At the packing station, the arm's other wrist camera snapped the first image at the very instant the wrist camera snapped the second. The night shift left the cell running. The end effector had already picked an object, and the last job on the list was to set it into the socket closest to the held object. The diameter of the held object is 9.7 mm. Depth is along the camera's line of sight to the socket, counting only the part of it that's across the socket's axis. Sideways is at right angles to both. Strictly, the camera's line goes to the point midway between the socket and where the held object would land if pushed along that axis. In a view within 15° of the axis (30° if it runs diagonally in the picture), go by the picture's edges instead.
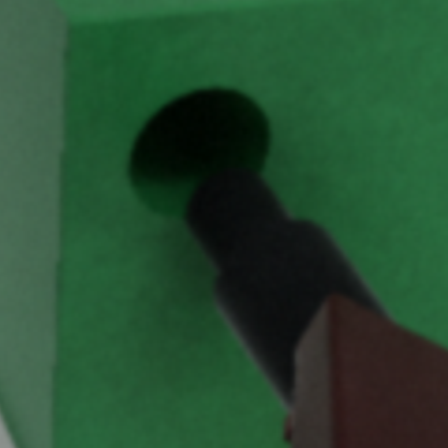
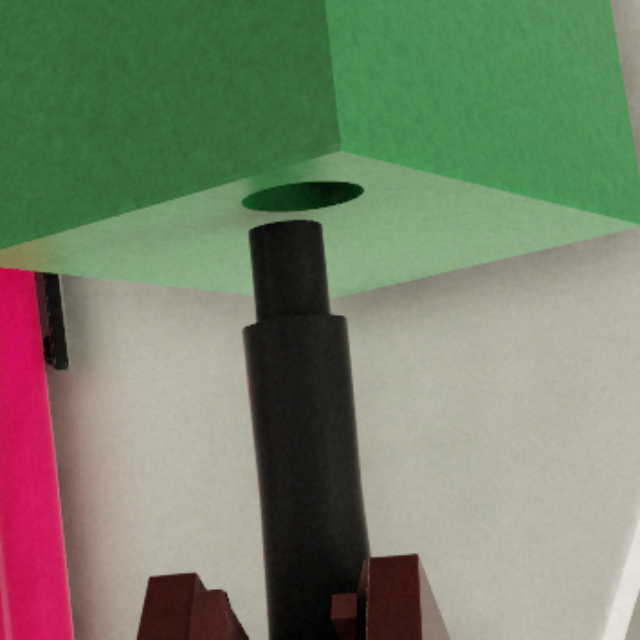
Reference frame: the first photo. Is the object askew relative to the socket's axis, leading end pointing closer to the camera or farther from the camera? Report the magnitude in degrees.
0°

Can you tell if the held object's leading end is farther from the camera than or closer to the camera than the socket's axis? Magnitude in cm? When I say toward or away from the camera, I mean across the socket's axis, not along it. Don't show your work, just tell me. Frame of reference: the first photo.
Farther, 0.39 cm

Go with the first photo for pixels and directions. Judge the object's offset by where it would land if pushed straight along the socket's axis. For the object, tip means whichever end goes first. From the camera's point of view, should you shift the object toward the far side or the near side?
The near side

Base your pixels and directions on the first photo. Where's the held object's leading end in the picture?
[227, 207]

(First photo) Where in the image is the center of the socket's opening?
[200, 155]

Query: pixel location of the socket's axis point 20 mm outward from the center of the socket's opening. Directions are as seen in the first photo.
[318, 316]

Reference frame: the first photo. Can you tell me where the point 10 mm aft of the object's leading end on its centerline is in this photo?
[282, 284]

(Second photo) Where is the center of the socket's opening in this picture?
[302, 197]

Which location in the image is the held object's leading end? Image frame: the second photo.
[285, 229]

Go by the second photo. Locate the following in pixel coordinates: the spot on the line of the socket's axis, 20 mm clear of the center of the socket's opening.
[325, 417]

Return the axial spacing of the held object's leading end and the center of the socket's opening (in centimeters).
0.21 cm

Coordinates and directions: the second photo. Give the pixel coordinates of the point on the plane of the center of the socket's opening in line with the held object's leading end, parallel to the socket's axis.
[283, 207]

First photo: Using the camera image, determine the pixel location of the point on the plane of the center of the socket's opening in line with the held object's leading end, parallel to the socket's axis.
[216, 192]

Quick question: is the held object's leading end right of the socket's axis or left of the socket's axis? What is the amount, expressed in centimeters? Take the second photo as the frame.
Left, 0.19 cm

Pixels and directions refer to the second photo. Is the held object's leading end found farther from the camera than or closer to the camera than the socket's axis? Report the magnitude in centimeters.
Farther, 0.34 cm

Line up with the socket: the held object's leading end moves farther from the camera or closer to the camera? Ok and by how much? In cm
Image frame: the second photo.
Closer, 0.34 cm
